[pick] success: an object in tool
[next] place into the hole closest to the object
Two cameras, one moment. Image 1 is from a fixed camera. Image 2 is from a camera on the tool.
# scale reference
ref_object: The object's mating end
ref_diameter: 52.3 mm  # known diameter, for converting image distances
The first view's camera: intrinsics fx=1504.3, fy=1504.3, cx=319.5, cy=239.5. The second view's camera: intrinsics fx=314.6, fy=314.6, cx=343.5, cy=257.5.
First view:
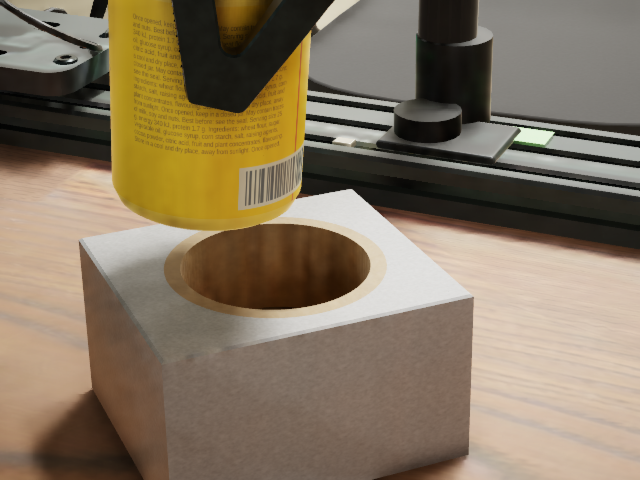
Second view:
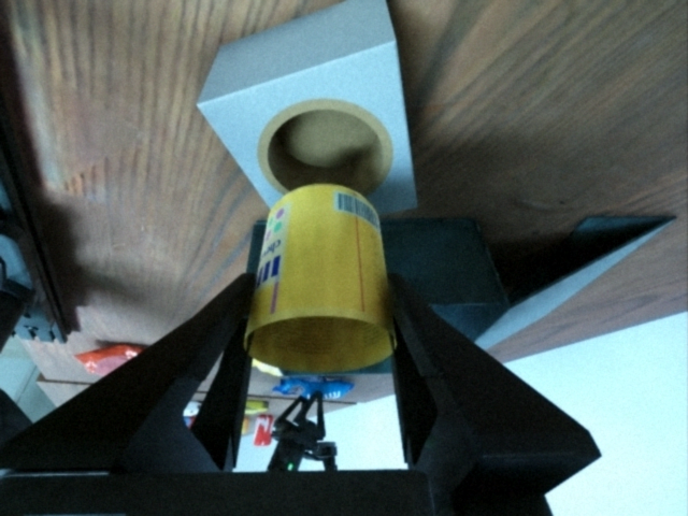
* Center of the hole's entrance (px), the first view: [275, 264]
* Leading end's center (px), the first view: [206, 198]
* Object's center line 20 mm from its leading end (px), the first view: [208, 128]
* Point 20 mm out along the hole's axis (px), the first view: [273, 197]
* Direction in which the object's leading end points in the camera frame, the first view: [-0.05, 0.91, 0.41]
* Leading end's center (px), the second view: [324, 220]
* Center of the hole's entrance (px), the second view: [325, 162]
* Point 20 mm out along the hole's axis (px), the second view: [325, 193]
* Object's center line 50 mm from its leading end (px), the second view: [321, 315]
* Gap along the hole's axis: 20.3 mm
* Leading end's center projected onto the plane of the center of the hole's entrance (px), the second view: [324, 190]
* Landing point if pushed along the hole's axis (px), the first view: [210, 265]

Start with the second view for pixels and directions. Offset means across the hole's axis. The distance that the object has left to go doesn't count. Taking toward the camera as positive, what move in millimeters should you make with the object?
17.9 mm

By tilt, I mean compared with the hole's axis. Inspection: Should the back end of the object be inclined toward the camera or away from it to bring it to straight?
The back end should be inclined 4° away from the camera.

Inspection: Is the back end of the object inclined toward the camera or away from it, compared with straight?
The back end is inclined 4° toward the camera.

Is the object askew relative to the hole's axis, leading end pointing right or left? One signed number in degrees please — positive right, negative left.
1
